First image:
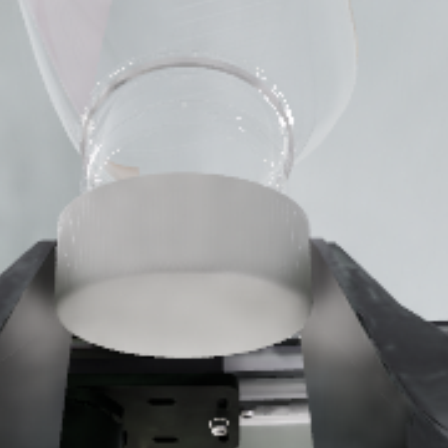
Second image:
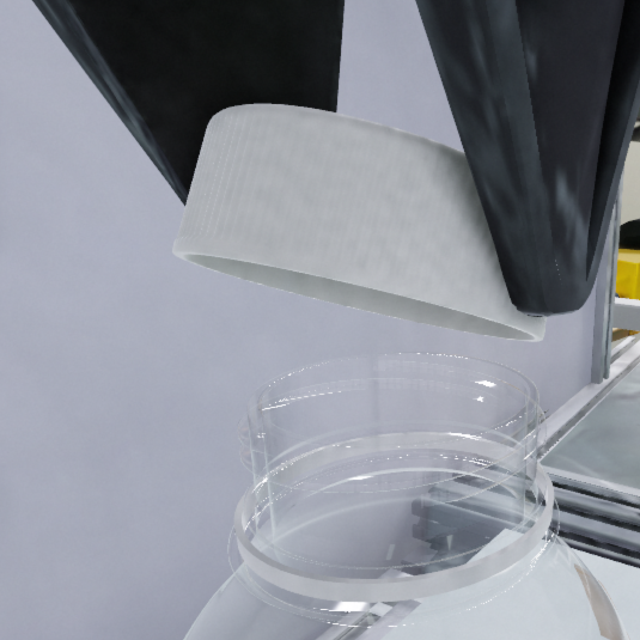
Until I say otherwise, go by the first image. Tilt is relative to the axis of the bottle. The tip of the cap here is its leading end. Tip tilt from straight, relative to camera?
22° toward the camera.

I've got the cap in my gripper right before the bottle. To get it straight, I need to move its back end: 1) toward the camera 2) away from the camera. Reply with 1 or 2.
1

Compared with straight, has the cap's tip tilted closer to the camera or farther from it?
Closer to the camera.

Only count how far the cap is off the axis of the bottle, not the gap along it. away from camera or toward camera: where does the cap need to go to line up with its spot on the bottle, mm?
away from camera, 4.7 mm

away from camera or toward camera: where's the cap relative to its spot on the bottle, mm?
toward camera, 4.7 mm
